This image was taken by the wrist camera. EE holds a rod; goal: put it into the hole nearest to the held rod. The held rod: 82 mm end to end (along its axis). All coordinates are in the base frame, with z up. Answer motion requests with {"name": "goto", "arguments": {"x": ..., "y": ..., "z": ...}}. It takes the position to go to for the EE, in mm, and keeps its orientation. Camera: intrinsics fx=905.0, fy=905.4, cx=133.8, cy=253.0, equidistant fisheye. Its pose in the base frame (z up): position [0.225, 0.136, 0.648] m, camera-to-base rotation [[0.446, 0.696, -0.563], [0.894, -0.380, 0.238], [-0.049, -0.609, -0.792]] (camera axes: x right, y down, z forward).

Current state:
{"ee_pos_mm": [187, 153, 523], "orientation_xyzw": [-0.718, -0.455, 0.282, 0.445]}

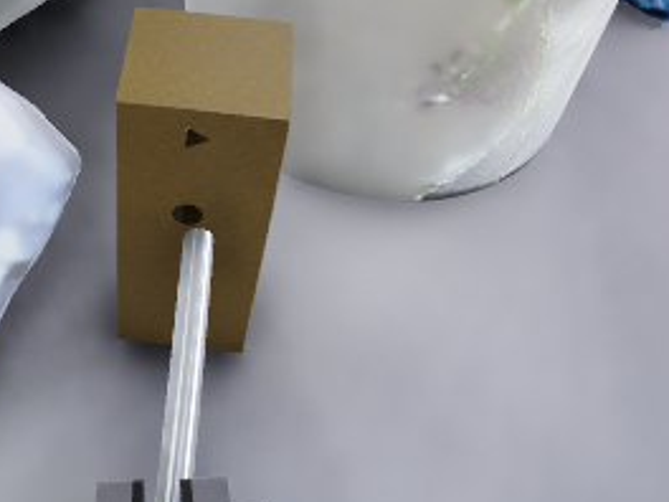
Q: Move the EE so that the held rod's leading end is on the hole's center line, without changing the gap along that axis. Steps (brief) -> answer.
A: Now at [187, 153, 523]
Move by [-2, -2, -2]
x: 187 - 2 = 185
y: 153 - 2 = 151
z: 523 - 2 = 521
Answer: {"name": "goto", "arguments": {"x": 185, "y": 151, "z": 521}}
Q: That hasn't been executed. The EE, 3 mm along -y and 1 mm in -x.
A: {"name": "goto", "arguments": {"x": 186, "y": 150, "z": 523}}
